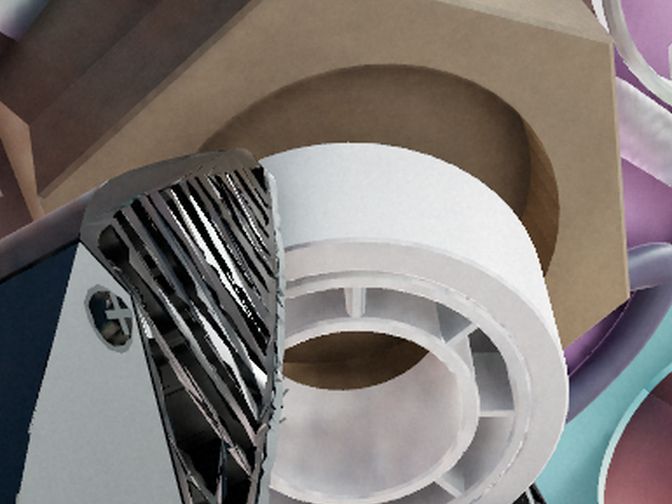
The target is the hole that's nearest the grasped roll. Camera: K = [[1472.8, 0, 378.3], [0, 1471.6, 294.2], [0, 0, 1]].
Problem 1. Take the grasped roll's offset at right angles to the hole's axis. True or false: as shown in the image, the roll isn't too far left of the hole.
False

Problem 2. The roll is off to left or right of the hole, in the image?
Left

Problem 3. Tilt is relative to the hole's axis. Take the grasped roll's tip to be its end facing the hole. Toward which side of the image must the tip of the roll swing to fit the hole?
Left

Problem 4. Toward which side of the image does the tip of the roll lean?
Right
